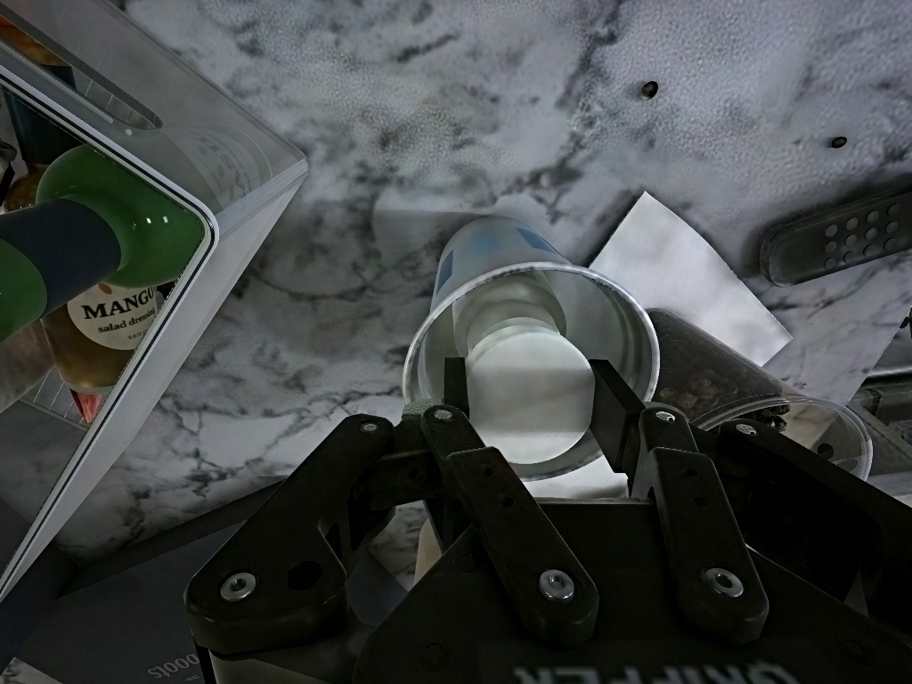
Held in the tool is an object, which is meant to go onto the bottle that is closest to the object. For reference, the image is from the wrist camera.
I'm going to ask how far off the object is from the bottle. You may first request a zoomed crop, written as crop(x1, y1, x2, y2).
crop(380, 190, 660, 470)
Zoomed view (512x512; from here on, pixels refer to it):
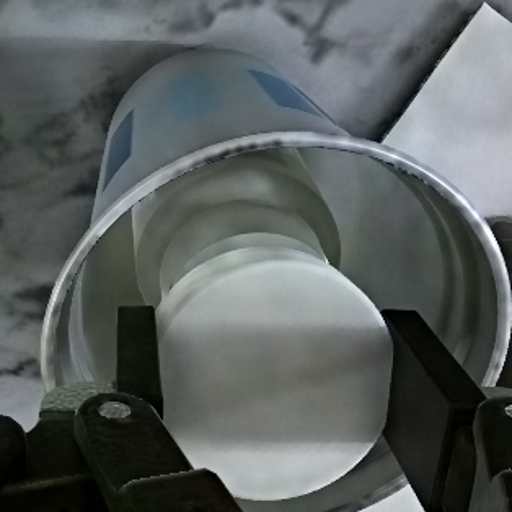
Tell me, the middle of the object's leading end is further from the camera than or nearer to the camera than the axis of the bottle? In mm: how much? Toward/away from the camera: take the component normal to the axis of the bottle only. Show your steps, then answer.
Leading end at (259, 362), bottle at (251, 311)
Gap along the axis ≈ 30.0 mm
Pushed straight on, it lands at (238, 286)
Its miss has a component of 27.4 px nearer to the camera
Scale that way ≈ 3.7 px/mm
Offset = 27.4 / 3.7 = 7.4 mm
Answer: nearer, 7.4 mm
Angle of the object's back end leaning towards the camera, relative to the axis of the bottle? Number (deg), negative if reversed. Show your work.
Leading end at (259, 362)
10 mm back along its center line: (270, 379)
If it were straight, that would be at (268, 393)
The difference has a component of 11.9 px nearer to the camera
At about 4.29 px/mm, that's 11.9 / 4.29 = 2.8 mm
Its back end leans asin(2.8 / 10) = 16° that way, so its leading end points further from the camera
Answer: 16
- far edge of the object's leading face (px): (293, 467)
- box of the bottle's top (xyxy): [163, 233, 340, 383]
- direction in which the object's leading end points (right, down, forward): [-0.05, -0.21, 0.98]
